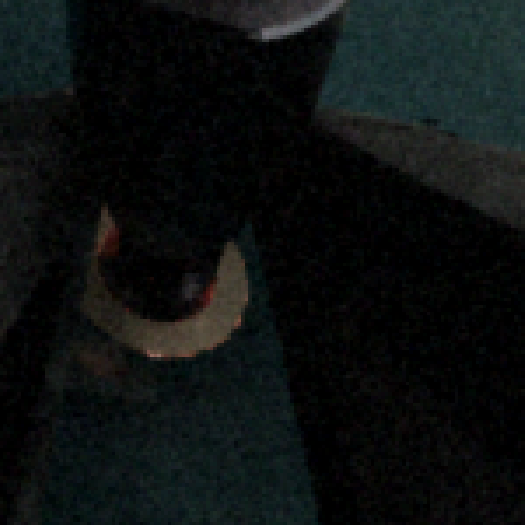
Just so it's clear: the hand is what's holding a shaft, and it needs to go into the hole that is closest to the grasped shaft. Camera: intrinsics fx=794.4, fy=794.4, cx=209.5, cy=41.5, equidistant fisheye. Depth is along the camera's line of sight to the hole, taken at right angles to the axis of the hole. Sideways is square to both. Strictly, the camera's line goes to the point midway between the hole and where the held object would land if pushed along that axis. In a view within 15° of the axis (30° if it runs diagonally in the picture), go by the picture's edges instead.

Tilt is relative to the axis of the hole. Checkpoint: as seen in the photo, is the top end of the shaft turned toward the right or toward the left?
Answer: left
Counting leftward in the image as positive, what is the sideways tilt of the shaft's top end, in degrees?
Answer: 9.8°
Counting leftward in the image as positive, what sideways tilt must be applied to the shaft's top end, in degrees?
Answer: -9.8°
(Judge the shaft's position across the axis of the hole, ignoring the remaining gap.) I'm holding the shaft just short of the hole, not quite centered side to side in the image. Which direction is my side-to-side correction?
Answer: Leftward.
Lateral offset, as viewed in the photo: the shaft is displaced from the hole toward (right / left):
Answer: Right
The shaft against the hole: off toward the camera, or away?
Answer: toward the camera
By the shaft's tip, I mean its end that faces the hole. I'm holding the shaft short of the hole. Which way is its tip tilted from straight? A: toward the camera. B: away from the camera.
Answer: B
